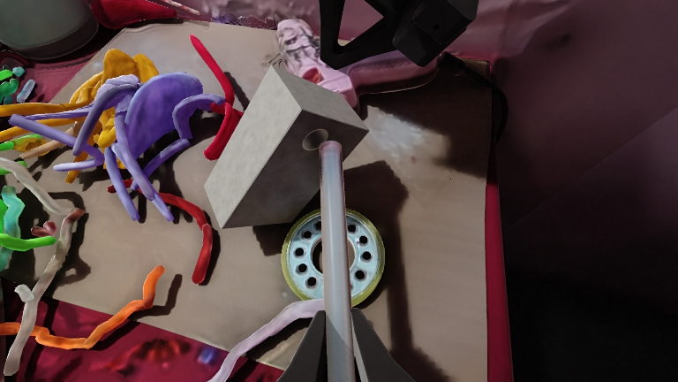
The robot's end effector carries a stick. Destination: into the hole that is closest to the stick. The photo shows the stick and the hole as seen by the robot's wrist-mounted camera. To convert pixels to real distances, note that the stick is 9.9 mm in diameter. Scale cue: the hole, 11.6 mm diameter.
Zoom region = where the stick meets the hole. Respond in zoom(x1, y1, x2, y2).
zoom(290, 110, 430, 250)
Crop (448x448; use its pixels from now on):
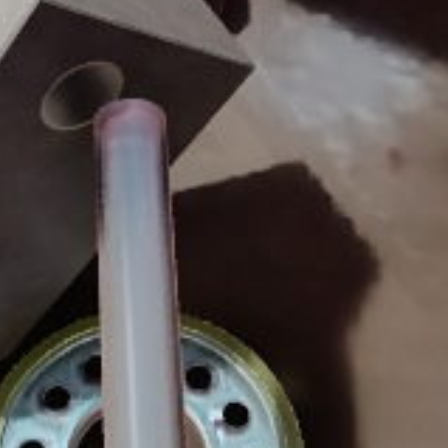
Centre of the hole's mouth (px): (82, 96)
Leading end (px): (129, 118)
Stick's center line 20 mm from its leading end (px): (136, 248)
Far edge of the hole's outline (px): (96, 116)
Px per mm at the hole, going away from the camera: 4.3
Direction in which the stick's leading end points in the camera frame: [-0.05, -0.92, 0.39]
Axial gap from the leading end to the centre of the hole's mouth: 5.0 mm
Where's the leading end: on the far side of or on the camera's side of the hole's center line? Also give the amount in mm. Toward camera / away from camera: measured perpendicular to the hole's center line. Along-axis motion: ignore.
3.6 mm to the far side
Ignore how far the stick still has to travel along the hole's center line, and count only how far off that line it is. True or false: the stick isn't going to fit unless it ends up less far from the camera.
True
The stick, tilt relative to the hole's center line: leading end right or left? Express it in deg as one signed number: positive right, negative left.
27.0
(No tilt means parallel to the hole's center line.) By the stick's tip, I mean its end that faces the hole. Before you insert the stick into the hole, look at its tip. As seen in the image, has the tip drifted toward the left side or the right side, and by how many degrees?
The right side, 27.0 degrees
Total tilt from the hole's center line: 27.1 degrees
